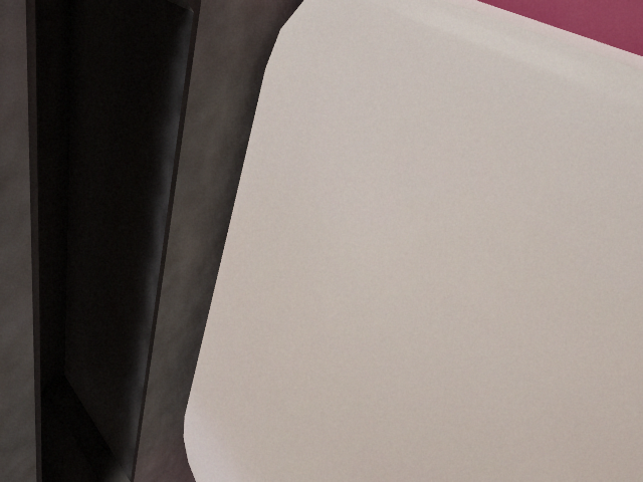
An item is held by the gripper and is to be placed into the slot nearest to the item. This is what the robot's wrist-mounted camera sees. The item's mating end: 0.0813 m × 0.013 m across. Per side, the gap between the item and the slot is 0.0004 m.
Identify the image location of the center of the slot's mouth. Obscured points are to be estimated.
(101, 329)

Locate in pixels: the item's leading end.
(240, 267)

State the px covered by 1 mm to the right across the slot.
8.9

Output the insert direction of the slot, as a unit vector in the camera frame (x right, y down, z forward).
[-0.69, -0.51, 0.51]

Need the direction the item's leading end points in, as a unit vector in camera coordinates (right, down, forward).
[-0.69, -0.52, 0.50]

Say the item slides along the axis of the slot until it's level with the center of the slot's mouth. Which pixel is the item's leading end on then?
(233, 261)

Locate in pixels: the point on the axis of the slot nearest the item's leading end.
(107, 337)

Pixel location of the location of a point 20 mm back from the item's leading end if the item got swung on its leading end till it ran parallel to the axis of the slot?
(336, 353)

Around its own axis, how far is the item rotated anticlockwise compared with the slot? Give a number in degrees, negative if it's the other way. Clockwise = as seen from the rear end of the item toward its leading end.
-0.6

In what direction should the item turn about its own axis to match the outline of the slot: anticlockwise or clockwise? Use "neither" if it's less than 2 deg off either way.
neither

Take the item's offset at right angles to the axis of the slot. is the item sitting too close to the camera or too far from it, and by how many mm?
too far from the camera, 7 mm

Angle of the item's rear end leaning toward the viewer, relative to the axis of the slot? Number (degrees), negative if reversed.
-0.8
